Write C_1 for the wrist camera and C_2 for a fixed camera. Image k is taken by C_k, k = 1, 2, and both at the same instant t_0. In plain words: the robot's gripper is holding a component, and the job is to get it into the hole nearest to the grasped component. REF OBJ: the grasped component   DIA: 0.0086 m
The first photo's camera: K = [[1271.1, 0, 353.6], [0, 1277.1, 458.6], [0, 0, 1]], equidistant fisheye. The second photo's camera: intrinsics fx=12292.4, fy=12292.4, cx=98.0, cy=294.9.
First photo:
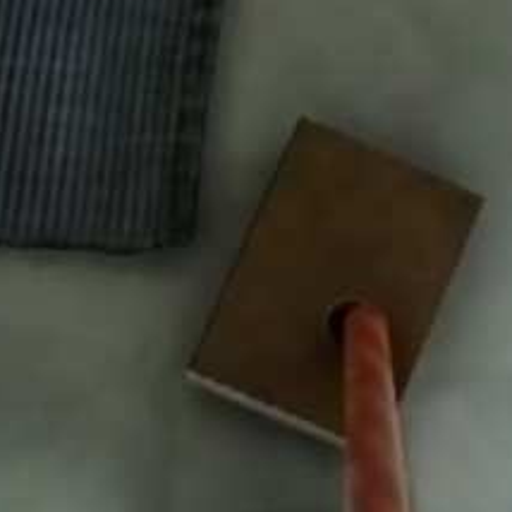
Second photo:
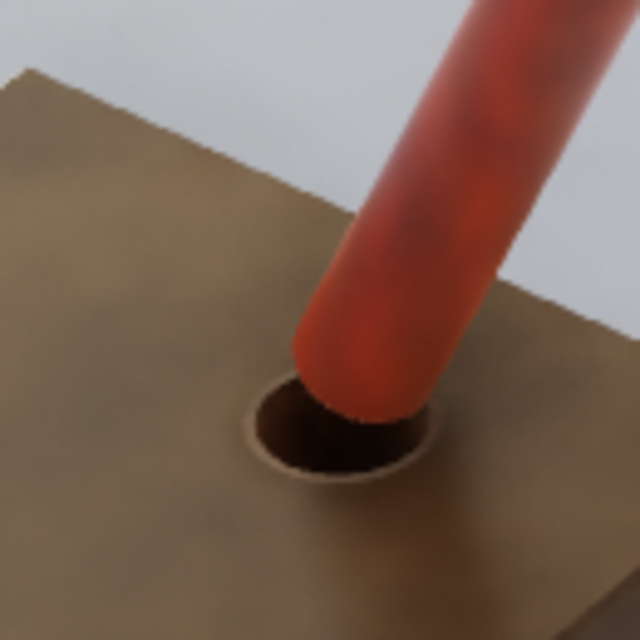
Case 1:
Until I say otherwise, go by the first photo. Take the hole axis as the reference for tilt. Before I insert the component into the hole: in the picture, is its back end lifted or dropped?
Dropped

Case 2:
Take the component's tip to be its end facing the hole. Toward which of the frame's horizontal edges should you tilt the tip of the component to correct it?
Toward the bottom edge

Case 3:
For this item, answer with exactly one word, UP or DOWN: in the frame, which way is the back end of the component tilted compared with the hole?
DOWN

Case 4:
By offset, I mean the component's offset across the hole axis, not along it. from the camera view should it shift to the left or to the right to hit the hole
to the left

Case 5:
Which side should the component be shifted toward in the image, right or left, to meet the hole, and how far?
Left, 2.9 mm

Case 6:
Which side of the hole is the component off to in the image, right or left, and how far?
Right, 2.9 mm

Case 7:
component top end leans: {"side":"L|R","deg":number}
{"side":"L","deg":6}
